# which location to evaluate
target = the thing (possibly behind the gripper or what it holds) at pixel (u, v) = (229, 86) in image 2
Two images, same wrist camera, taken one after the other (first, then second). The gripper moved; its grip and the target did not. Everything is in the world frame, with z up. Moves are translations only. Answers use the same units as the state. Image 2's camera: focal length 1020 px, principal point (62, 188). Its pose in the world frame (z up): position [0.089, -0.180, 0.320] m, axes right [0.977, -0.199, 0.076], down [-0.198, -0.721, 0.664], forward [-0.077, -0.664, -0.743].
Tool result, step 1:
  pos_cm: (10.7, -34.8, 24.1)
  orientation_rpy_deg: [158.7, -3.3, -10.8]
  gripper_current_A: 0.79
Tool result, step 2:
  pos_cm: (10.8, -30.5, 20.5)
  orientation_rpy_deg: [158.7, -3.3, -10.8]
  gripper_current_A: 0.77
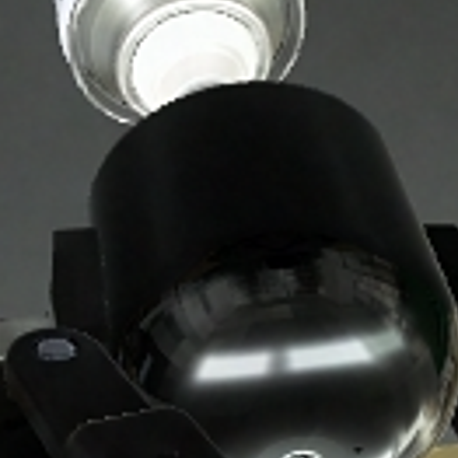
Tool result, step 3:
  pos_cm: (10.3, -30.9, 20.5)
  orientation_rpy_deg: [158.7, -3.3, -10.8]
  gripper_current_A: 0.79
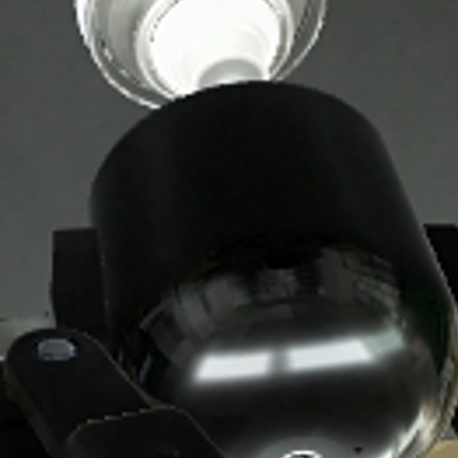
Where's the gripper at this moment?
(10.3, -30.9, 20.5)
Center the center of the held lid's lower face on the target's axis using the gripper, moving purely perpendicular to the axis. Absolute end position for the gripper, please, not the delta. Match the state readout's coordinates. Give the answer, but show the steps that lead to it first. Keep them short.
Now at (10.3, -30.9, 20.5)
Move by (0.4, 0.4, 0.0)
x: 10.3 + 0.4 = 10.7
y: -30.9 + 0.4 = -30.5
z: 20.5 + 0.0 = 20.5
Answer: (10.7, -30.5, 20.5)
